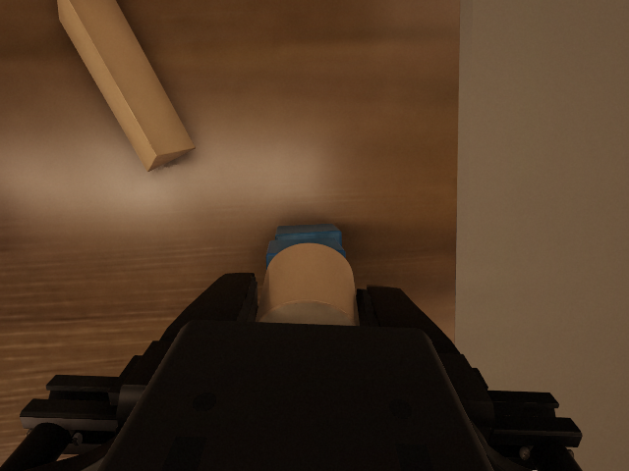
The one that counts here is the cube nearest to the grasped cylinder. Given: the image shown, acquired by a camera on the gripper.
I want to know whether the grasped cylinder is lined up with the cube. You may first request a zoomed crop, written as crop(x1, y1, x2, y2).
crop(200, 160, 410, 370)
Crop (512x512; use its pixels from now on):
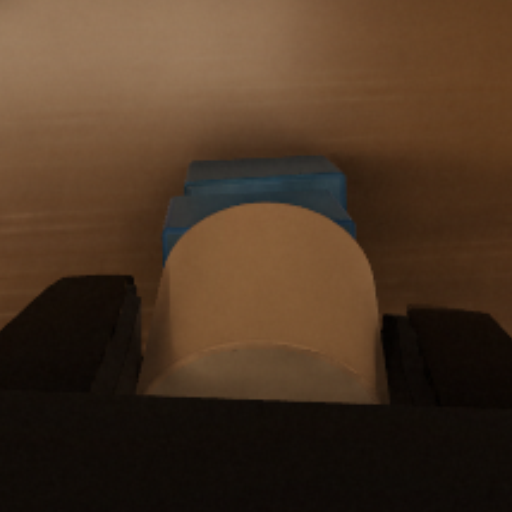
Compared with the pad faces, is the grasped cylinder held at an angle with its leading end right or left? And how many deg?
0°
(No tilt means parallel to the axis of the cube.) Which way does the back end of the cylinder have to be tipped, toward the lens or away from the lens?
Toward the lens
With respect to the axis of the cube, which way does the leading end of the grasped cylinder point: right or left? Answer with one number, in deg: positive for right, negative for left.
9
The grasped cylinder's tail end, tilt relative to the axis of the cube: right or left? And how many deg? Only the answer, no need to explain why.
Left, 9°
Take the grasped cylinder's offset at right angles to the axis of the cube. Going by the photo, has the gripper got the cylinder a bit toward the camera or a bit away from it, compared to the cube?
A bit toward the camera, 6 mm.
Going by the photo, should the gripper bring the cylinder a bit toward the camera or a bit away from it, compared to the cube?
A bit away from the camera, 6 mm.
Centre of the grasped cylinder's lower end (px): x=267, y=293
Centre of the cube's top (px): x=261, y=316
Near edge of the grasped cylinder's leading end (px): x=242, y=202
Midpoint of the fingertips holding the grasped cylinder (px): x=264, y=356
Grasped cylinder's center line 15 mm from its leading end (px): x=265, y=364
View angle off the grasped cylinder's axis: 36°
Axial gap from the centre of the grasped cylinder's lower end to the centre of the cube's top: 9 mm
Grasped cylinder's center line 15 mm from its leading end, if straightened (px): x=276, y=327
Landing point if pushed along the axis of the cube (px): x=263, y=276
